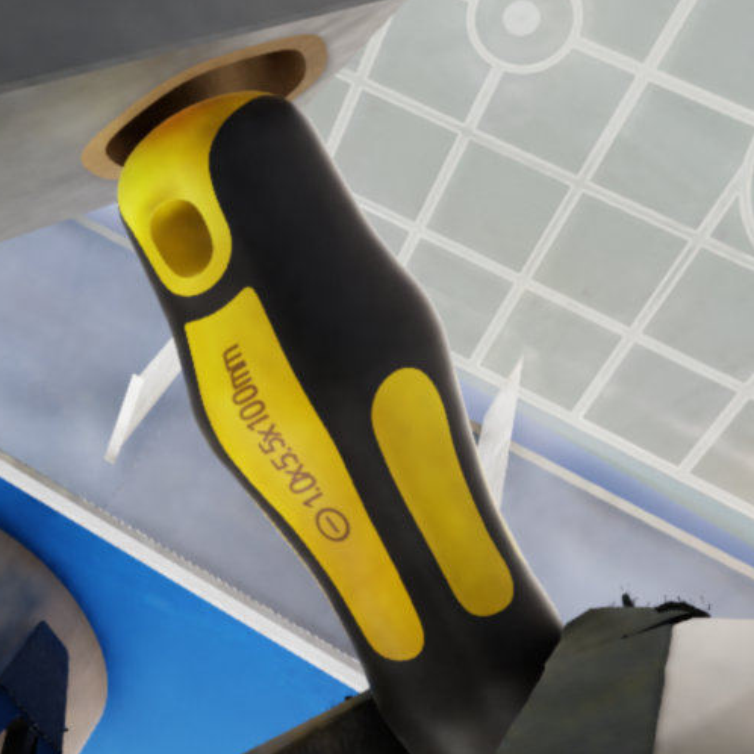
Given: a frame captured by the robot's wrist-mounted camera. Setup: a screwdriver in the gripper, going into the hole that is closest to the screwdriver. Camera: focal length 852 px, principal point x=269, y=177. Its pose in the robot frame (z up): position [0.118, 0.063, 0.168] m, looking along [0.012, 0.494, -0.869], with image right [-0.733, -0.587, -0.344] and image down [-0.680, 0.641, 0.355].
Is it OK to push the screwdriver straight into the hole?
Not yet. Move the screwdriver 2.2 mm right and 4.7 mm away from the camera. Then push it straight in.

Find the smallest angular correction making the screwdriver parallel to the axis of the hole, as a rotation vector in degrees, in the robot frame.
[0, 0, 0]

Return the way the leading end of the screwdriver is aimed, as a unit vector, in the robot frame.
[0.93, -0.20, -0.32]

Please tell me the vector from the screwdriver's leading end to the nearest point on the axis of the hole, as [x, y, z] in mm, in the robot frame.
[-1.5, 1.0, -4.8]

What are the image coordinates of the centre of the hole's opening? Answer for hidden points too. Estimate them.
x=209, y=112

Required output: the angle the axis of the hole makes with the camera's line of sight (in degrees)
73°

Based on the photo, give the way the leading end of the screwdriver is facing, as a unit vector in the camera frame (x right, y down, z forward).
[-0.45, -0.87, 0.19]

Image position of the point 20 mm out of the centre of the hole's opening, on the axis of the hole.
x=285, y=262

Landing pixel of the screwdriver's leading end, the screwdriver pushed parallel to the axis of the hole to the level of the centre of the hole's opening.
x=187, y=109

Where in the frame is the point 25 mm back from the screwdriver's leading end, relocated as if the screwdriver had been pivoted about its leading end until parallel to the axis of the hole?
x=289, y=315

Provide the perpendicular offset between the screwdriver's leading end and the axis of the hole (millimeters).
5.2 mm

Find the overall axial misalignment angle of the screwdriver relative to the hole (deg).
0°
